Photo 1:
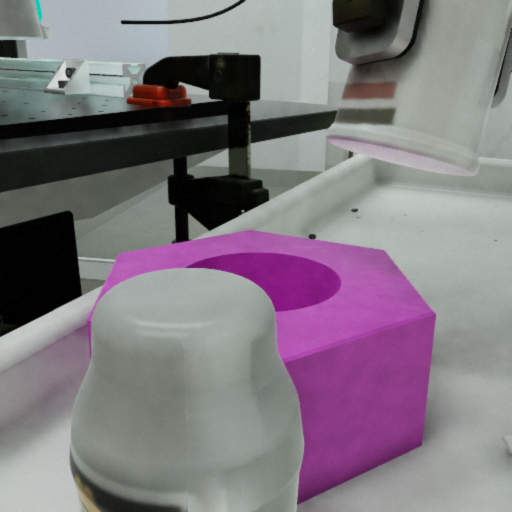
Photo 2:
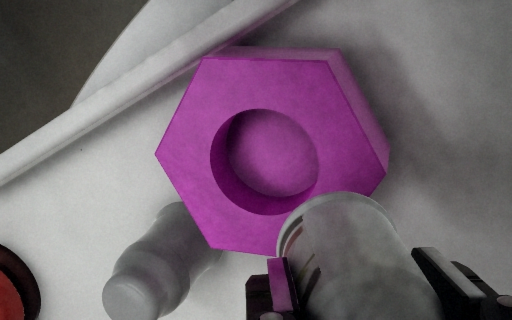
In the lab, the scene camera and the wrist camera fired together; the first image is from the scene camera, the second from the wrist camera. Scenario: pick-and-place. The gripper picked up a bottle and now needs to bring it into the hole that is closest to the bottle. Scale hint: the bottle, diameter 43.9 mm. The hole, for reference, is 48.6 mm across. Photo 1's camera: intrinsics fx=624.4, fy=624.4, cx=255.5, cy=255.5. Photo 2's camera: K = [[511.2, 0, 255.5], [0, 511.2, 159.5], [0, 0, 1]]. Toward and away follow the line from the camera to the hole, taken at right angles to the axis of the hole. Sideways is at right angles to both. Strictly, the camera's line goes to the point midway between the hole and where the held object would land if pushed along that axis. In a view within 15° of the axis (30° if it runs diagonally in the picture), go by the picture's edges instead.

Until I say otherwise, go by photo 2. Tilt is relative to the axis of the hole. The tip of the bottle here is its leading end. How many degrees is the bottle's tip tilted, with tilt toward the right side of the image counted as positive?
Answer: -15.6°
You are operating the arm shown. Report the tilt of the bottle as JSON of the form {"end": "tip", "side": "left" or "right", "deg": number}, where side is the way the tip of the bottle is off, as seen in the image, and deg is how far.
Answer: {"end": "tip", "side": "left", "deg": 15.6}
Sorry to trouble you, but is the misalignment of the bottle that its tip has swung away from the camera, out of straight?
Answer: Yes
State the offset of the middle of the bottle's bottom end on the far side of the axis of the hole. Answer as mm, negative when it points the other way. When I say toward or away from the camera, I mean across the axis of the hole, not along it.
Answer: 0.1
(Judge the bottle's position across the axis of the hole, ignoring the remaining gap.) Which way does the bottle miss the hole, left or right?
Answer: right
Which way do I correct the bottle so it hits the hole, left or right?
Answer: left
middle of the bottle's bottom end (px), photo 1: [399, 158]
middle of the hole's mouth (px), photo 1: [258, 278]
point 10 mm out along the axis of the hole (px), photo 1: [258, 246]
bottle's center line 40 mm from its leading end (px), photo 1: [437, 18]
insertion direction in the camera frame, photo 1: [-0.01, 0.95, 0.32]
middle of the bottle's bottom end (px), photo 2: [336, 247]
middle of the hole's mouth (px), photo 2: [262, 163]
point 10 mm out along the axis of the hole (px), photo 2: [256, 171]
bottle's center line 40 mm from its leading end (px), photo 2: [363, 310]
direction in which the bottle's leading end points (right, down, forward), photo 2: [-0.04, -0.28, 0.96]
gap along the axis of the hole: 34.8 mm
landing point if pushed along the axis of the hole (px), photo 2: [347, 208]
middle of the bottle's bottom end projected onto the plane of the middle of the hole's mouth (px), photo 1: [389, 272]
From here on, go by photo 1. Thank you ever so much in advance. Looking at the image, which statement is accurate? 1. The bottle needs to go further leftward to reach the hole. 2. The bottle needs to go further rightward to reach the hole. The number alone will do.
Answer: 1
